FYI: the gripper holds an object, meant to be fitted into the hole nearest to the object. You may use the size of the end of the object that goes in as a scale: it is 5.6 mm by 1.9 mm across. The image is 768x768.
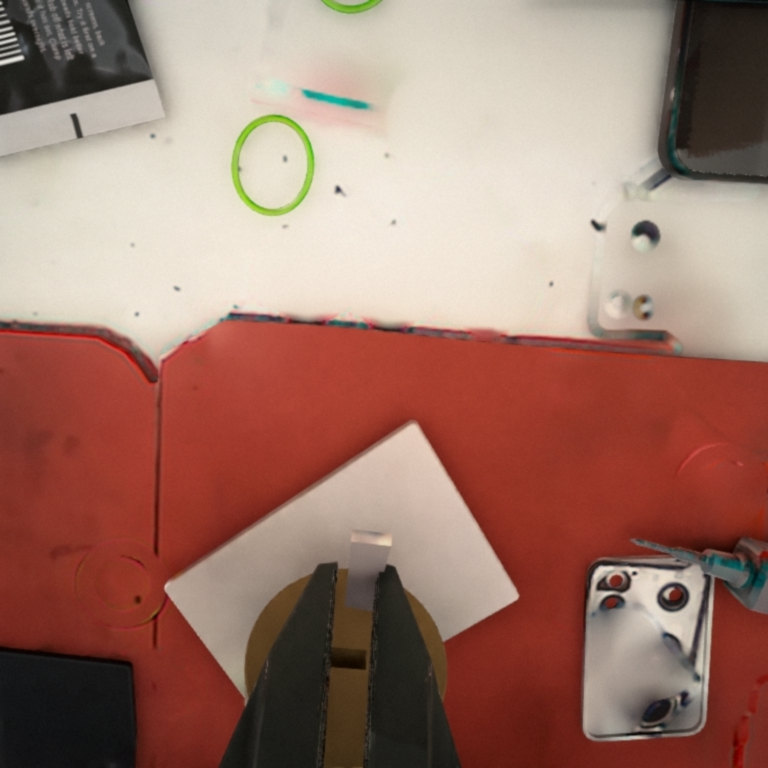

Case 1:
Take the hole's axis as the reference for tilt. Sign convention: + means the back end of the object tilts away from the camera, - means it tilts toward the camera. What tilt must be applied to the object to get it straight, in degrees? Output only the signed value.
+9

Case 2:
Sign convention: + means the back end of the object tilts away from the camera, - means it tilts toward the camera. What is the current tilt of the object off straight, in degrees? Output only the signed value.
-9

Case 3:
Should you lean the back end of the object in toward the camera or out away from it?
away

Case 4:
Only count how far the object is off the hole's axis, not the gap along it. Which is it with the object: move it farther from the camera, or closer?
Move it farther from the camera, 4 mm.
